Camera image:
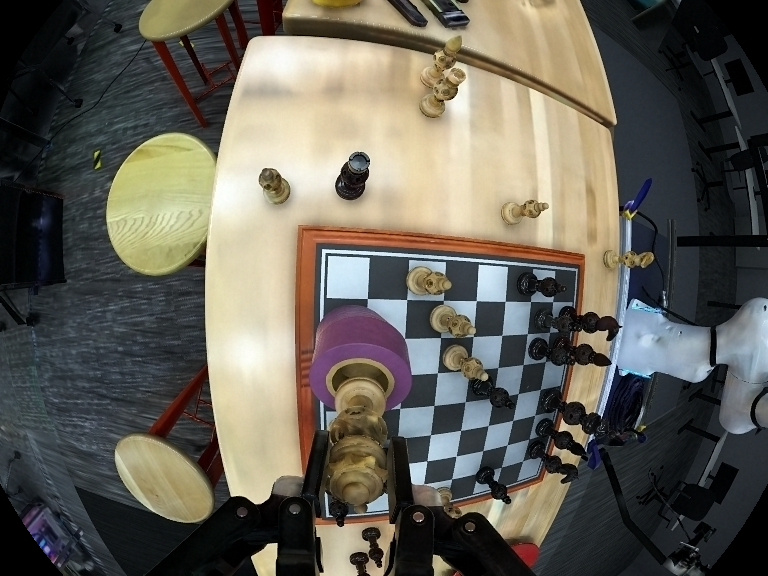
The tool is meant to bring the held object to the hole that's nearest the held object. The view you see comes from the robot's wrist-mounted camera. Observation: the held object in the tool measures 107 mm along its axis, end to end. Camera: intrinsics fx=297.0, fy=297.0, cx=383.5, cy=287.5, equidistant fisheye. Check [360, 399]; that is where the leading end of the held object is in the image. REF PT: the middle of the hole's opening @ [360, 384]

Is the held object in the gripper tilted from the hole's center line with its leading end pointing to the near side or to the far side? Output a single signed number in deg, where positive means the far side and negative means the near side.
28
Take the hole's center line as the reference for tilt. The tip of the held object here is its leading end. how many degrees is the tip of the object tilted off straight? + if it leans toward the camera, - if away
-28°
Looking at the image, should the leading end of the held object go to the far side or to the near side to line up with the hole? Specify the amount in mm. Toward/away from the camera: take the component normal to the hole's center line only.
near side, 5.5 mm
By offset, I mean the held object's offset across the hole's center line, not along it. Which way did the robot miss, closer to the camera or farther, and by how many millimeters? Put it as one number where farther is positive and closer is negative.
+5.5 mm
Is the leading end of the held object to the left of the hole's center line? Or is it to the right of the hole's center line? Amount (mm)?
right, 0.6 mm
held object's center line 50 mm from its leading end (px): [361, 431]
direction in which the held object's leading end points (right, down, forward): [-0.08, 0.01, 1.00]
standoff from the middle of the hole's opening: 10.2 mm
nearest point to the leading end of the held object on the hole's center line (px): [359, 394]
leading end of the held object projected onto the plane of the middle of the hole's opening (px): [360, 389]
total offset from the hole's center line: 5.5 mm
